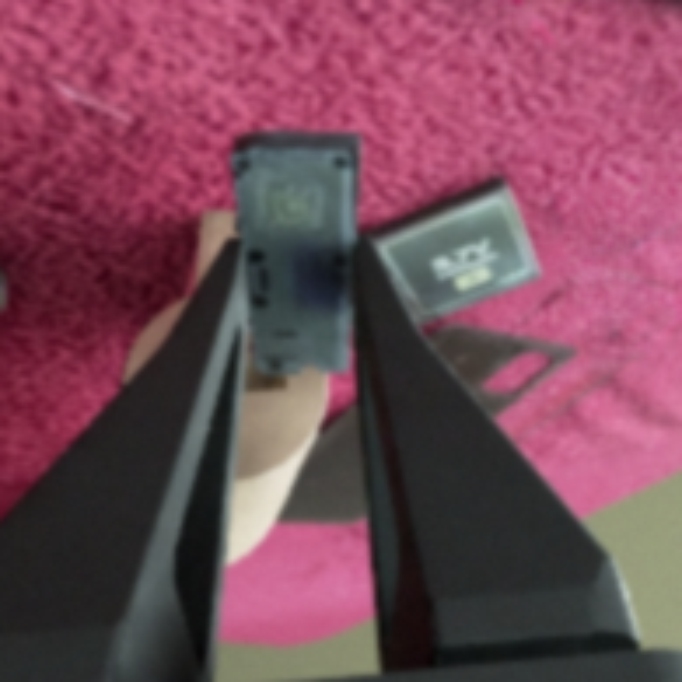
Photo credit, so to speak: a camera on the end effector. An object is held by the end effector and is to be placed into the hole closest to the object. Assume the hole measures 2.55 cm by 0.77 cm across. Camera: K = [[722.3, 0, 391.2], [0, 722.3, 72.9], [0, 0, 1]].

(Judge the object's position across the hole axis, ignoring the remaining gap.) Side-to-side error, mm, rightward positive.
14.6 mm
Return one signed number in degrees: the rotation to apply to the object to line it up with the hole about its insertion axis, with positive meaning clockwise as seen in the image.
-14
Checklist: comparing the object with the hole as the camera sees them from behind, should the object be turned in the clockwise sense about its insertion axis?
No
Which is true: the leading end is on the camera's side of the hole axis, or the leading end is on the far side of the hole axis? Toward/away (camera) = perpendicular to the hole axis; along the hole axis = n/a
far side
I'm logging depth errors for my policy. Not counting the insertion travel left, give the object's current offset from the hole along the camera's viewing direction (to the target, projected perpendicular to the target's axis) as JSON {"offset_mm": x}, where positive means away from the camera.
{"offset_mm": 3.1}
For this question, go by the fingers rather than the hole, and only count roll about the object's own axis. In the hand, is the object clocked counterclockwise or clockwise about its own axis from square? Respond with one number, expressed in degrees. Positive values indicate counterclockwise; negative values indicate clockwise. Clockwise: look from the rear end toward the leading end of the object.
-5
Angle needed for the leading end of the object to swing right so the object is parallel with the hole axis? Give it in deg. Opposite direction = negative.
-14
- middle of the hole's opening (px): [229, 376]
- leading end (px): [302, 367]
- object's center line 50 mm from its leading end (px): [295, 207]
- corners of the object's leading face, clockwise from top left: [262, 356], [344, 359], [343, 378], [259, 375]
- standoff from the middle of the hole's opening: 7.4 mm
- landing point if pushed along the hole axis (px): [295, 385]
